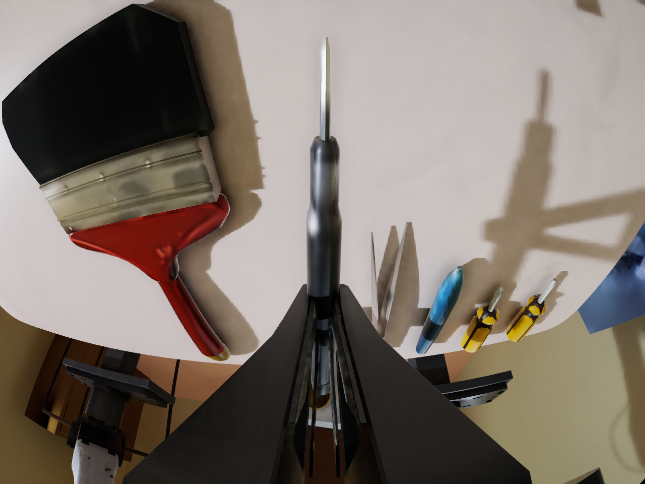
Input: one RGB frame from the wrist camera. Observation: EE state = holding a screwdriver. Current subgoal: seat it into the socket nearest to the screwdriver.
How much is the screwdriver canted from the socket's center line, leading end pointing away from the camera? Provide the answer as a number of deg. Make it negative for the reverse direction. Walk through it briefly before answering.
Leading end at (321, 385)
50 mm back along its center line: (322, 331)
If it were straight, that would be at (313, 341)
The difference has a component of 8.6 px further from the camera
At about 2.38 px/mm, that's 8.6 / 2.38 = 3.6 mm
Its back end leans asin(3.6 / 50) = 4° that way, so its leading end points nearer to the camera
Answer: -4

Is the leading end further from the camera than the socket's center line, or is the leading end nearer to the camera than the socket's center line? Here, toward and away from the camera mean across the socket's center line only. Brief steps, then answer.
Leading end at (321, 385), socket at (315, 394)
Gap along the axis ≈ 6.4 mm
Pushed straight in, it lands at (322, 389)
Its miss has a component of 3.1 px further from the camera
Scale that way ≈ 1.75 px/mm
Offset = 3.1 / 1.75 = 1.8 mm
Answer: Further

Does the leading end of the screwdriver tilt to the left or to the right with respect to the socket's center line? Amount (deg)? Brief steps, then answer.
Leading end at (321, 385)
50 mm back along its center line: (322, 331)
If it were straight, that would be at (313, 341)
The difference has a component of 10.9 px to the right
At about 2.76 px/mm, that's 10.9 / 2.76 = 3.9 mm
Its back end leans asin(3.9 / 50) = 4° that way, so its leading end points to the left
Answer: Left, 4 degrees

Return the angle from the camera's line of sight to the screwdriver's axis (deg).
24 degrees

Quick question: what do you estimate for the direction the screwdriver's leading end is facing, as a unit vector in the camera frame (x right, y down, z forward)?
[-0.01, 0.79, 0.61]

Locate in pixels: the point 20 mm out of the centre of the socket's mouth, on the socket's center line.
(312, 381)

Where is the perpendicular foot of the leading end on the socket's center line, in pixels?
(315, 390)
